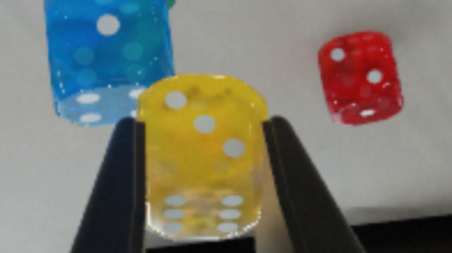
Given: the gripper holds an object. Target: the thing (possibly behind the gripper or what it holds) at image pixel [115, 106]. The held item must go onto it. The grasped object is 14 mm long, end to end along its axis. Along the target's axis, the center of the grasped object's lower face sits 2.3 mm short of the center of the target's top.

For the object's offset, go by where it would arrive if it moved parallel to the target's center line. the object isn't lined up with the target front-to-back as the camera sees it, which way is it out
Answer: forward, toward the camera
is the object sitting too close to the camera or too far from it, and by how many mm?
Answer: too close to the camera, 3 mm
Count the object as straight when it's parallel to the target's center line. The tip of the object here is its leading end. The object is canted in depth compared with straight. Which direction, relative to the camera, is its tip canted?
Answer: Away from the camera
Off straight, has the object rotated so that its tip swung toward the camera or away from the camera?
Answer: Away from the camera
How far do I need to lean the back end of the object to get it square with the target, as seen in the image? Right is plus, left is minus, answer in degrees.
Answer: 5°
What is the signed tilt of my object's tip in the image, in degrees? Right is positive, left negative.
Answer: 5°
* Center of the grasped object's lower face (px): (198,104)
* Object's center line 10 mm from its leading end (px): (201,181)
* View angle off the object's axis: 57°
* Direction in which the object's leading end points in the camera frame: [-0.05, -0.83, 0.56]
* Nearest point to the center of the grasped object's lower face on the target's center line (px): (117,124)
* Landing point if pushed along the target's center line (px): (196,85)
